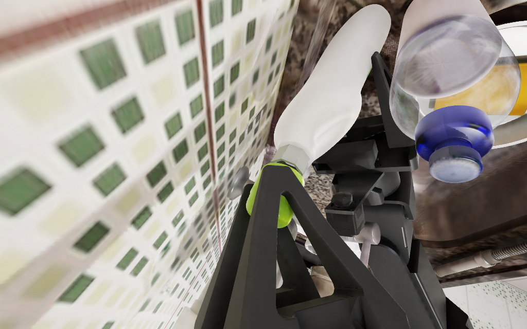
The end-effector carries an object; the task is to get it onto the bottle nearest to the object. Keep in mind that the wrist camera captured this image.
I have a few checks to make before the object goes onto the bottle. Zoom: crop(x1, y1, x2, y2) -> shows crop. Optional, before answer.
crop(230, 110, 330, 210)
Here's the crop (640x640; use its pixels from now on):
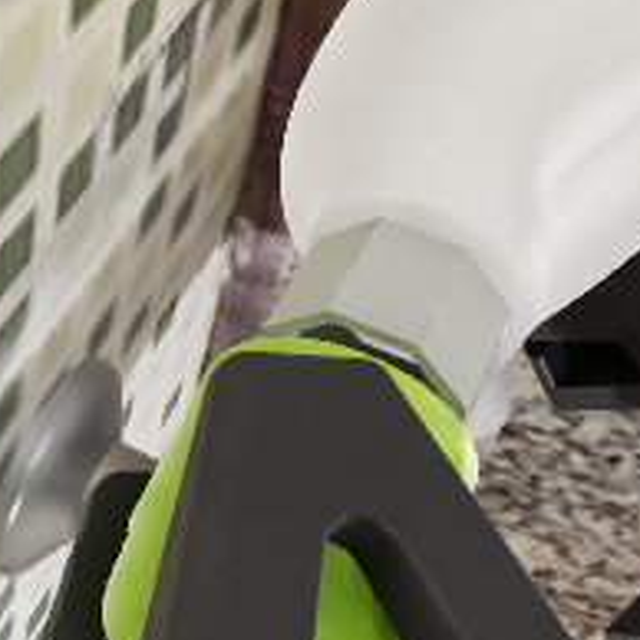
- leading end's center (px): (339, 429)
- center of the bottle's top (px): (356, 394)
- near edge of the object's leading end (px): (379, 353)
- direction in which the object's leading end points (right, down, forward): [0.39, -0.74, 0.56]
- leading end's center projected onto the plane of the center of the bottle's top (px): (352, 404)
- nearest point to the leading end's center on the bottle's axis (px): (343, 419)

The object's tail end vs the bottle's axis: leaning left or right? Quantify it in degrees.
right, 3°

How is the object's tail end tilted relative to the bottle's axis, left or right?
right

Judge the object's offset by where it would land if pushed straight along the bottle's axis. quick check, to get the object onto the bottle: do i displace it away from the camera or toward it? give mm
toward the camera, 2 mm

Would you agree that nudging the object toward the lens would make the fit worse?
No
